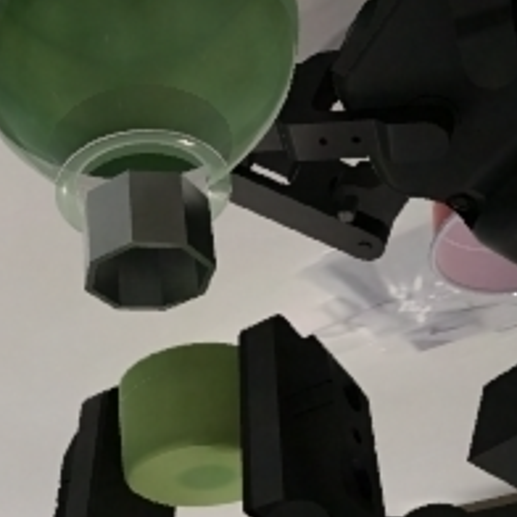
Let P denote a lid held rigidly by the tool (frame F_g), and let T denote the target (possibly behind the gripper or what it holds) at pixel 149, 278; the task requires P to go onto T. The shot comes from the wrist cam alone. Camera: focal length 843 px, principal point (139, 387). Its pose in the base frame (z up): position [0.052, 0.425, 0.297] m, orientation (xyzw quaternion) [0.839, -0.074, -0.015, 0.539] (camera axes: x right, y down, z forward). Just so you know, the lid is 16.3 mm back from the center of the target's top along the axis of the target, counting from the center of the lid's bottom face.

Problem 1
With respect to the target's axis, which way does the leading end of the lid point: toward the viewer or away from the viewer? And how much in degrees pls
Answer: 5° away

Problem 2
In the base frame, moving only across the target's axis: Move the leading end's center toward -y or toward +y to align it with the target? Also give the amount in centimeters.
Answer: 1.2 cm +y

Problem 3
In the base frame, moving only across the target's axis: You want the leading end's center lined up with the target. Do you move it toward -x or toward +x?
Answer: -x

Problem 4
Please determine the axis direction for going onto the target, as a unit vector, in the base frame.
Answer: [0.00, 0.00, -1.00]

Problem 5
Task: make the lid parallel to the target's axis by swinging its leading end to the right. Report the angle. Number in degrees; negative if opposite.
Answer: 0

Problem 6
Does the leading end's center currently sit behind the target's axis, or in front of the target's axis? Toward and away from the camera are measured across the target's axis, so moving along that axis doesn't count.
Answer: behind

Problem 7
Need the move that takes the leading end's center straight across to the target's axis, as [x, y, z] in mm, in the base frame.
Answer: [-6.5, 12.1, 0.0]

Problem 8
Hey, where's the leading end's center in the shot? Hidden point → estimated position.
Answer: (199, 386)

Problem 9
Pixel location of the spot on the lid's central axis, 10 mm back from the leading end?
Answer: (203, 435)

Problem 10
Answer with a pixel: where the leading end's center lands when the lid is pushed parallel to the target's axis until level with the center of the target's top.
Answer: (191, 308)

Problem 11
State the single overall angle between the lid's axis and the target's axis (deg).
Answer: 5
